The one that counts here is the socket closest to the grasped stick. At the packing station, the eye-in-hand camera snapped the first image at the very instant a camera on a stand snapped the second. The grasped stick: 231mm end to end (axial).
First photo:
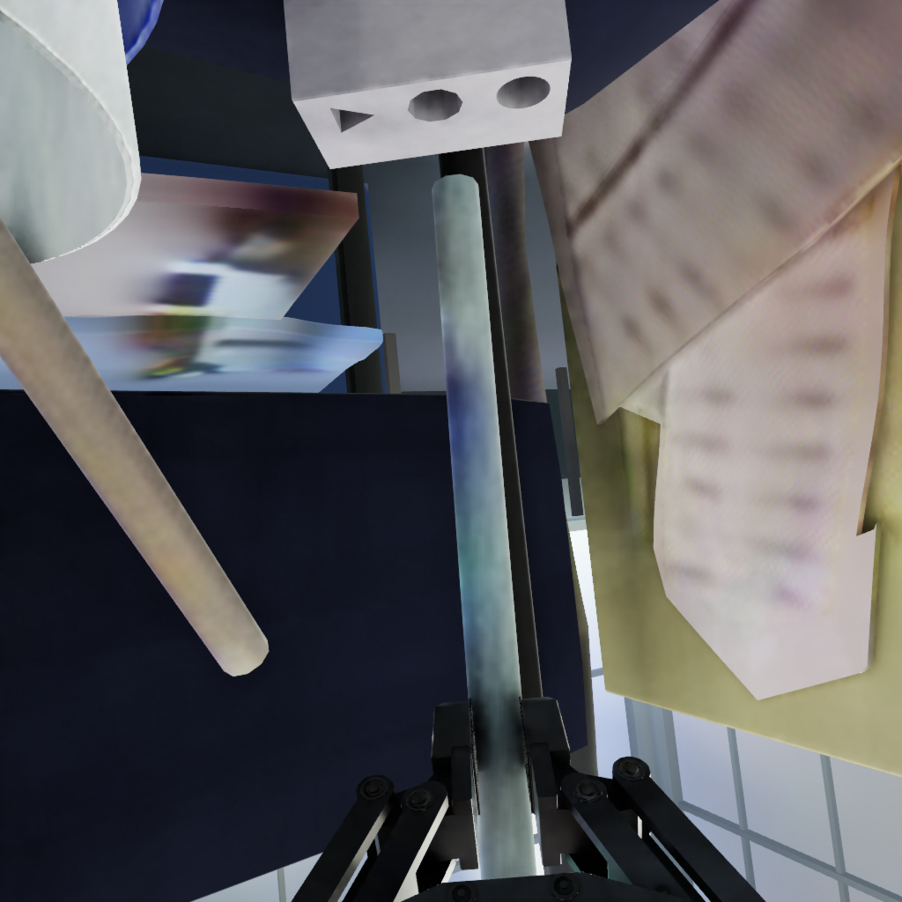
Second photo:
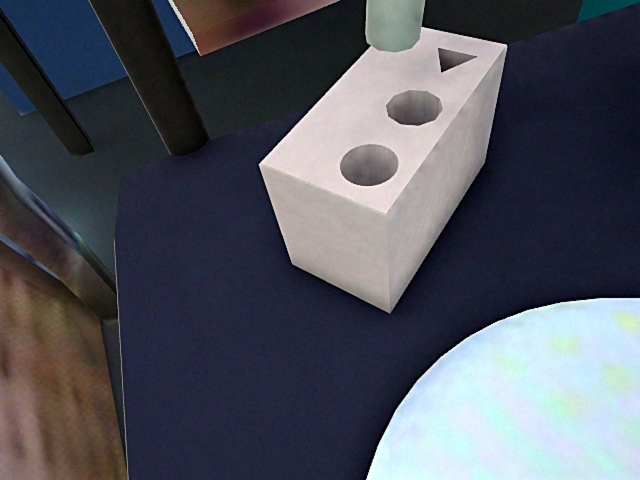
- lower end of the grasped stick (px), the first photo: (455, 187)
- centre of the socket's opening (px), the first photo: (435, 106)
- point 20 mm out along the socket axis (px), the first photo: (442, 176)
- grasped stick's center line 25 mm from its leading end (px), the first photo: (461, 271)
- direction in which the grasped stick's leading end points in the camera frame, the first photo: [-0.07, -0.98, 0.18]
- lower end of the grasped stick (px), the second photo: (392, 36)
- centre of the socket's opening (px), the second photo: (414, 107)
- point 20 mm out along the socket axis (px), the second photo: (415, 39)
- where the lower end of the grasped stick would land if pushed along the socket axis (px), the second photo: (393, 109)
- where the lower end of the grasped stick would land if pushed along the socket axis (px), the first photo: (447, 114)
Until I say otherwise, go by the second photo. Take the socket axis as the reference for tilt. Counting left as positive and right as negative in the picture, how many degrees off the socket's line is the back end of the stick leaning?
-6°
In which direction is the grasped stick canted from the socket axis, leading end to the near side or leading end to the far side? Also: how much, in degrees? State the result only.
far side, 2 degrees
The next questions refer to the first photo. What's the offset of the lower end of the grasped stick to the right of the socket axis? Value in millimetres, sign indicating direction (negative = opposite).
3.2
